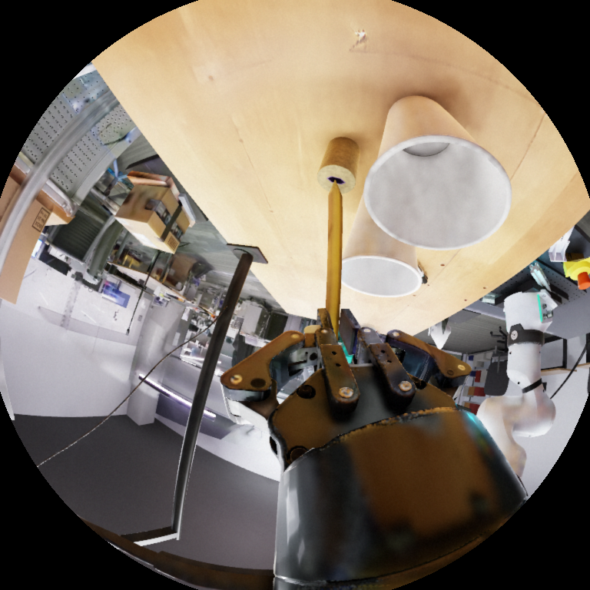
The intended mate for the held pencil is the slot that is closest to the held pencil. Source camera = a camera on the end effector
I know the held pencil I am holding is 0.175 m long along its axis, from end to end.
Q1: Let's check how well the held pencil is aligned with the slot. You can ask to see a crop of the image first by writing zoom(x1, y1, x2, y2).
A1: zoom(290, 130, 390, 230)
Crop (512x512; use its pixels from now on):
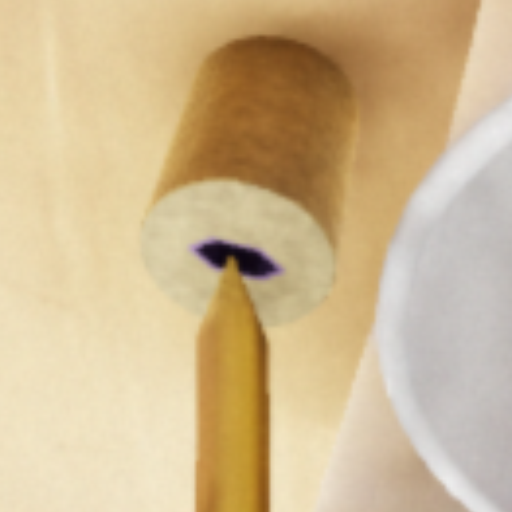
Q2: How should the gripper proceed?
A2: Swing the held pencil's rear end 13.3 degrees left and 22.3 degrees toward the camera, pivoting on its leading end. Shift the held pencil 2.9 mm away from the camera. Then guide it straight in.
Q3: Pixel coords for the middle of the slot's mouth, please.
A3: (236, 259)
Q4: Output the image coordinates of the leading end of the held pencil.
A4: (231, 258)
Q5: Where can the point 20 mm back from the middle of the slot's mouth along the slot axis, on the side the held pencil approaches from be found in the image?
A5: (217, 334)
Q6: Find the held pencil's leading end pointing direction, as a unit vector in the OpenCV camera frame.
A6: [0.03, -1.00, -0.09]
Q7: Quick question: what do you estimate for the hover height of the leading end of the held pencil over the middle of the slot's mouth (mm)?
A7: 3.5
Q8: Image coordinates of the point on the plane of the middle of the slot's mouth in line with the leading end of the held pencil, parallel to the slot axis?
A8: (234, 245)
